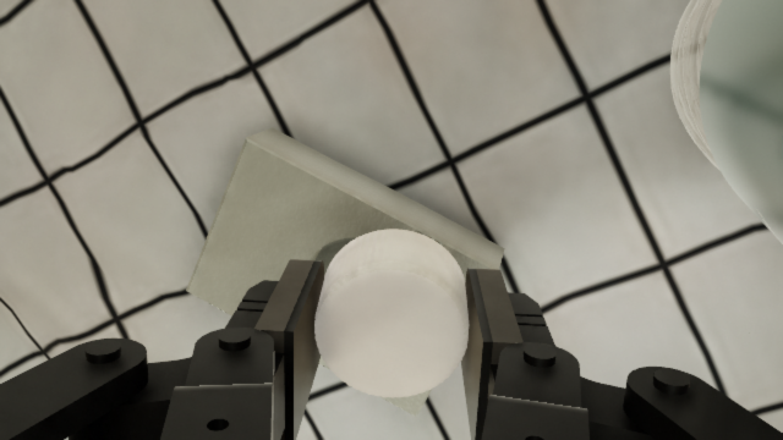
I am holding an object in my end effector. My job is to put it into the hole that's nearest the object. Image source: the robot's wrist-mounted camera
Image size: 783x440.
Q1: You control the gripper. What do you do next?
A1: Tilt the object's tail end 10.8° left and 6.1° toward the top of the picture, pivoting on its leading end. Move the object 1.59 cm left and 1.24 cm toward the bottom of the picture. Then guide it straight in.

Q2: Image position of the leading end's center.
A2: x=394, y=295

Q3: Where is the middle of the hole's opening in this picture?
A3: x=358, y=296

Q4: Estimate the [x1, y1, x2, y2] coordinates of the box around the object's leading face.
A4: [322, 228, 466, 357]

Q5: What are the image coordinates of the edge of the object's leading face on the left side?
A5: x=322, y=295

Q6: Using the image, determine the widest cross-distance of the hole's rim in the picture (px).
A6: 123

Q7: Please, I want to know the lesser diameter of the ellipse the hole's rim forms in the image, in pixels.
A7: 111

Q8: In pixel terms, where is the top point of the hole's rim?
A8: x=357, y=237

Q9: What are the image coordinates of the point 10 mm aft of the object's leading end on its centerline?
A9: x=392, y=317

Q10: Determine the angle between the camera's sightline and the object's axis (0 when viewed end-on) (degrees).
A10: 27.4

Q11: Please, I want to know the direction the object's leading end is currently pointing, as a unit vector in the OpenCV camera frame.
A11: [0.04, -0.37, 0.93]

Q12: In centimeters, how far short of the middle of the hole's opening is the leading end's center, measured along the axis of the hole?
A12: 2.77 cm

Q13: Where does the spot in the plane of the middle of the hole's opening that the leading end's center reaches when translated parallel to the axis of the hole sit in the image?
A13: x=418, y=256
